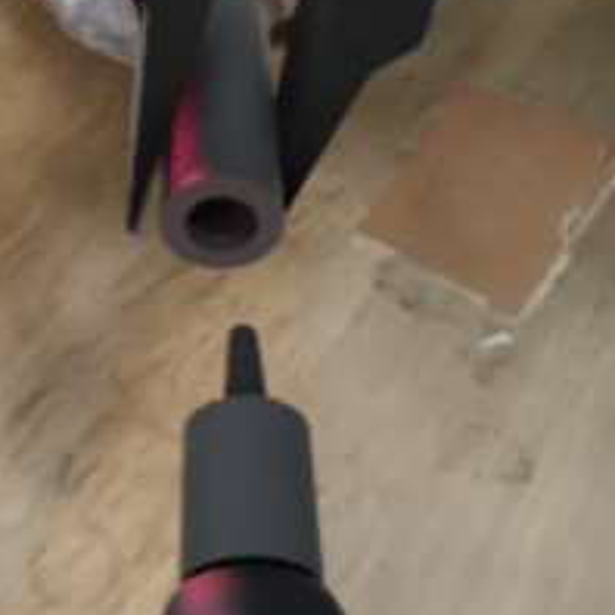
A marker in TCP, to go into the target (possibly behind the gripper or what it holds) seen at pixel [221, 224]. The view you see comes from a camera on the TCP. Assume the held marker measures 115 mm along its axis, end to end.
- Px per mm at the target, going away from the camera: 6.1
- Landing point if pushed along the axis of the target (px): [237, 187]
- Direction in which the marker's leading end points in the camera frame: [0.03, -0.66, 0.75]
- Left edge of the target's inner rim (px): [184, 225]
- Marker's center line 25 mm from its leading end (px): [250, 565]
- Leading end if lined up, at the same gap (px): [223, 369]
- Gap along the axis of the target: 22.5 mm
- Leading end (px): [242, 332]
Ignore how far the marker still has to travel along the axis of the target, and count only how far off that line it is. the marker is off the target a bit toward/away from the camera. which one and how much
toward, 5.8 mm
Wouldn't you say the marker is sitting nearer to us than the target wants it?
Yes
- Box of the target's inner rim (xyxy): [184, 196, 258, 251]
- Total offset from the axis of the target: 6.2 mm
